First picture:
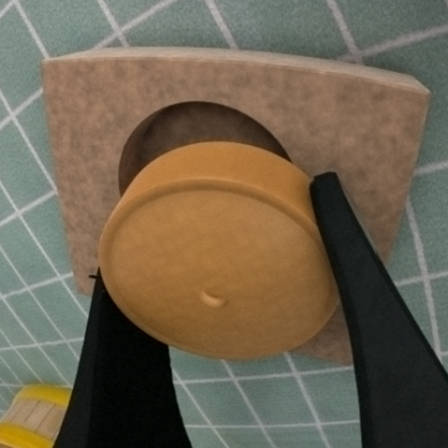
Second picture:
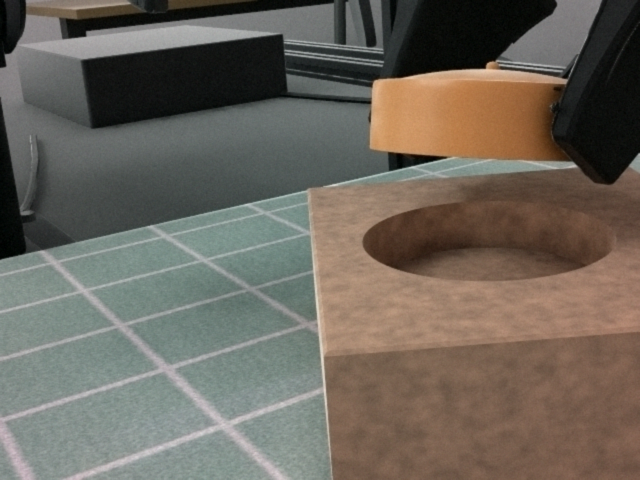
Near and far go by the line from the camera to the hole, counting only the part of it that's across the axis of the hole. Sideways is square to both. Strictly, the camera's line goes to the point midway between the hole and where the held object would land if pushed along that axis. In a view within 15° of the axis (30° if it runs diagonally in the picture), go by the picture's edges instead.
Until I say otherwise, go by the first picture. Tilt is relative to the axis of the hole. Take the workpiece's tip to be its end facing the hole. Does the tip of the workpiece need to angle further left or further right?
Further right
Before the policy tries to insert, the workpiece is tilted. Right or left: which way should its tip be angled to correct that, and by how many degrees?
Right, 12 degrees
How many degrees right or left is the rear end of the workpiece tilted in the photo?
12° right.
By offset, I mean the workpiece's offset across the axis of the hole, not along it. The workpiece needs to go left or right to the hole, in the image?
Left
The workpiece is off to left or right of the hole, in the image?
Right
